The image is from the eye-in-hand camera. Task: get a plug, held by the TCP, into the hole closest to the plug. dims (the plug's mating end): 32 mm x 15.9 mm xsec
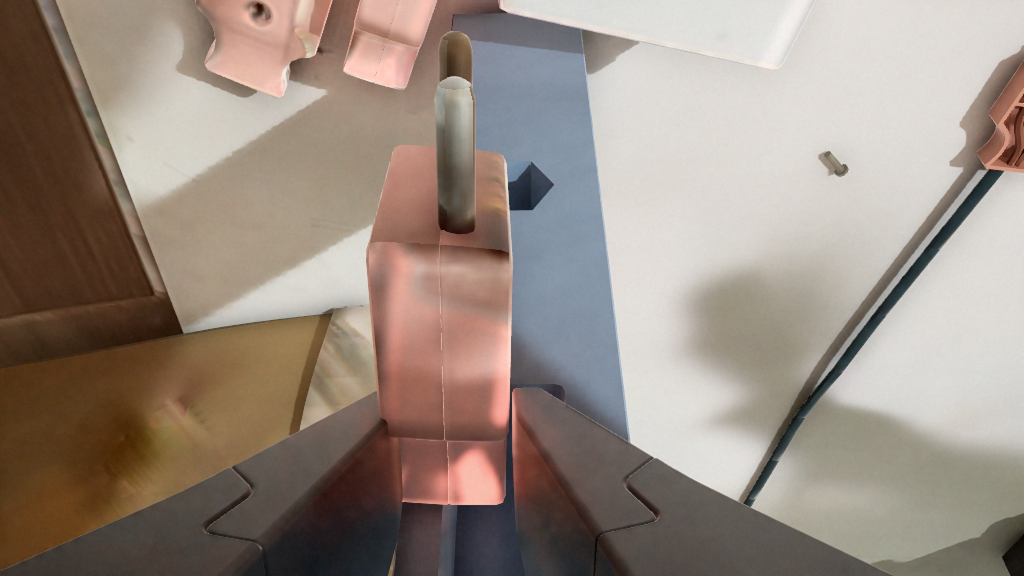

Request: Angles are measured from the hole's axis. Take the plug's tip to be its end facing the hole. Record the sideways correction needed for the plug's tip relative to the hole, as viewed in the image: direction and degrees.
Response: Right, 4.0°
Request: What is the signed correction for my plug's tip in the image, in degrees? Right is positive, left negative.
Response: 4.0°
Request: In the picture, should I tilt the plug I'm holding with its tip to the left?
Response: No
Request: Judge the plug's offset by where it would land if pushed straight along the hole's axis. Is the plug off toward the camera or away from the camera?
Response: away from the camera
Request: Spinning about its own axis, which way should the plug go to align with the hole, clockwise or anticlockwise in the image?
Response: It should go clockwise.
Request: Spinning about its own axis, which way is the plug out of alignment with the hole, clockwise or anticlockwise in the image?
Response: It's out anticlockwise.
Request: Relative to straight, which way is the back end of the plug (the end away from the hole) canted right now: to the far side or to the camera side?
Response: Far side
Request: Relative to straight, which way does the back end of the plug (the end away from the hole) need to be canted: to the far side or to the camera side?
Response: Camera side
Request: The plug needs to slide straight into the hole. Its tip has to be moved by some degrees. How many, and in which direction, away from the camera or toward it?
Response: 14.6 degrees, away from the camera.
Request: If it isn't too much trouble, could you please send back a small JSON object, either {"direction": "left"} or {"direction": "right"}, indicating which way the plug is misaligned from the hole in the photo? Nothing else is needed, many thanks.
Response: {"direction": "left"}
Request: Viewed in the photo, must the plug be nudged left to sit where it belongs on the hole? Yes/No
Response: No
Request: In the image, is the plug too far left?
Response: Yes
